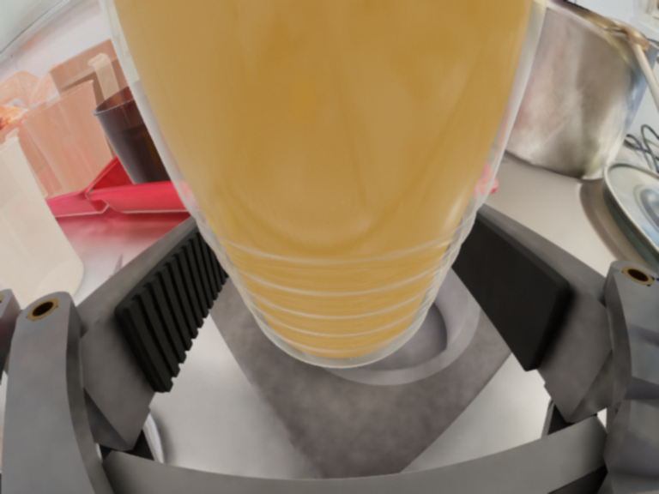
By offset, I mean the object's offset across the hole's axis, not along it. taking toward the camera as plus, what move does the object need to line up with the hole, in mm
-6.5 mm
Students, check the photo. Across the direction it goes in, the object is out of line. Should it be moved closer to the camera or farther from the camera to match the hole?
Farther
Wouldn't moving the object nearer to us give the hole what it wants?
No
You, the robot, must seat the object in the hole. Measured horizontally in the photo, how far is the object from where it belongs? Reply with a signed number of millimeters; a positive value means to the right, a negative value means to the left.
-16.0 mm
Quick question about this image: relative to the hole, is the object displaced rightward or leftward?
It's displaced leftward.
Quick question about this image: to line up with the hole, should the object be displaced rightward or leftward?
It should be displaced rightward.
